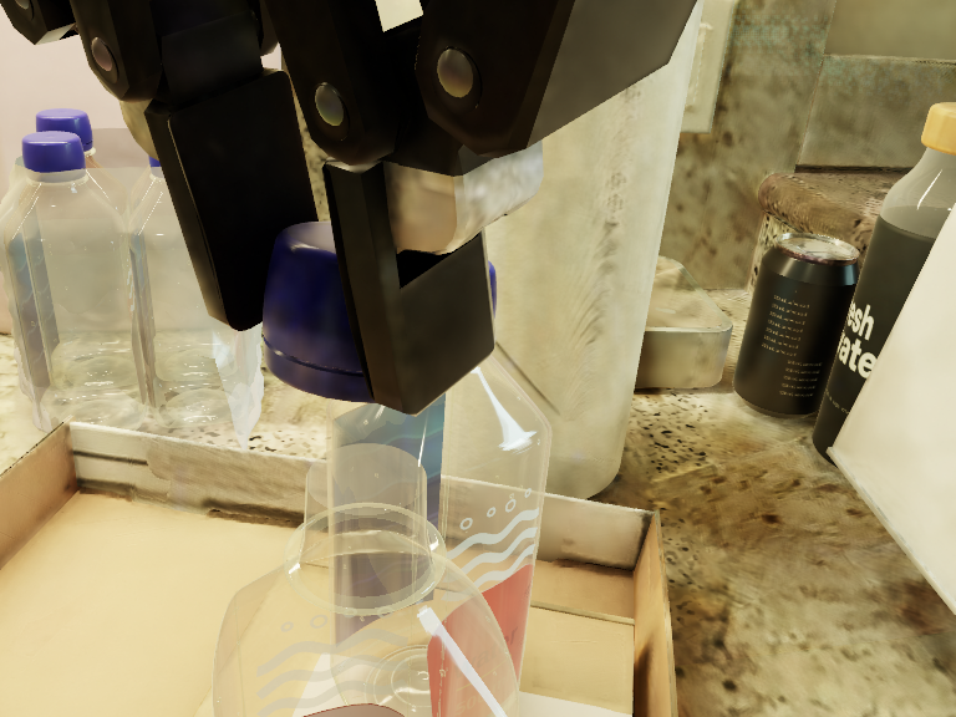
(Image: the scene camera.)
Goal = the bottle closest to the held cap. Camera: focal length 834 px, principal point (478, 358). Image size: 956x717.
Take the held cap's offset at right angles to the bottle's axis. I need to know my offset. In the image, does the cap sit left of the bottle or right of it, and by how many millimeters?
Left of it, 2 mm

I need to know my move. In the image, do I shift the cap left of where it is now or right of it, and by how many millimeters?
Right of it, 2 mm

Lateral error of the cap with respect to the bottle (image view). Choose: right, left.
Left

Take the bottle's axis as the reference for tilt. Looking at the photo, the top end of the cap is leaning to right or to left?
right

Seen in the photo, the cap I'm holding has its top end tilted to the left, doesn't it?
No

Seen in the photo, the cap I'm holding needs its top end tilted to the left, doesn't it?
Yes

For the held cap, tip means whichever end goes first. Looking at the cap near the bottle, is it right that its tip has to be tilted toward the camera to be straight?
No

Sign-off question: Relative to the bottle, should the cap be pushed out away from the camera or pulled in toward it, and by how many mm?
Out away from the camera, 7 mm

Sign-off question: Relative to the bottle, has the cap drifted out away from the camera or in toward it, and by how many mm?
In toward the camera, 7 mm
